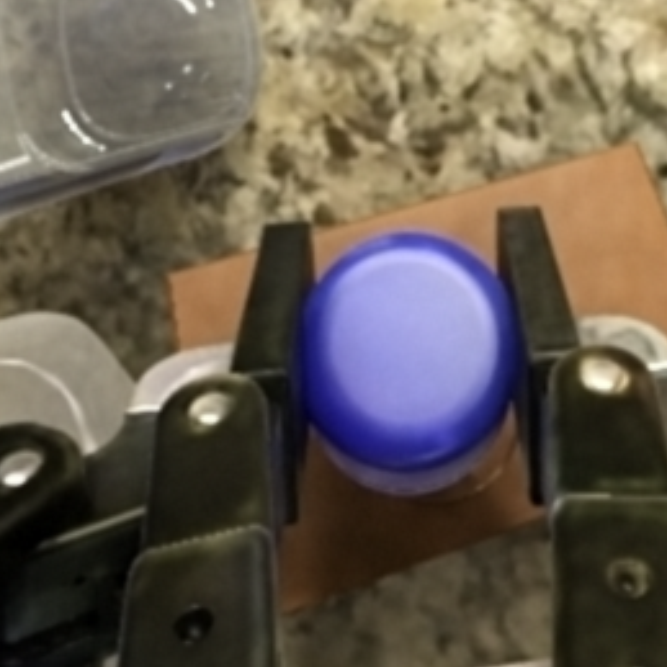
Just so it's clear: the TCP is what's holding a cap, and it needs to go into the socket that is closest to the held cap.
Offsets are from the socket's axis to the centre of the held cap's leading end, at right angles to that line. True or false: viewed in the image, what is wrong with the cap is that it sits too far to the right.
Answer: False

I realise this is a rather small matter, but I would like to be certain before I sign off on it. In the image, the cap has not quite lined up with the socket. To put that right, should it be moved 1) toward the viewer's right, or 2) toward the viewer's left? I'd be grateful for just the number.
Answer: 1

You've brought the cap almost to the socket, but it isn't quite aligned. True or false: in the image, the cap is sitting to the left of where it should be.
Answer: True

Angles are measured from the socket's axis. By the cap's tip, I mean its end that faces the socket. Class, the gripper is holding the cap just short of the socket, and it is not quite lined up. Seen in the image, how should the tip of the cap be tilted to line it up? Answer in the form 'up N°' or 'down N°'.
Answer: up 3.9°

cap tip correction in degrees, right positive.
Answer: -3.6

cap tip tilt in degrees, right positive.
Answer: 3.6

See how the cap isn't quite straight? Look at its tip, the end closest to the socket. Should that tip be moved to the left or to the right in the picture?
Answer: Left

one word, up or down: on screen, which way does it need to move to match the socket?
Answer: up

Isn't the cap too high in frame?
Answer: No
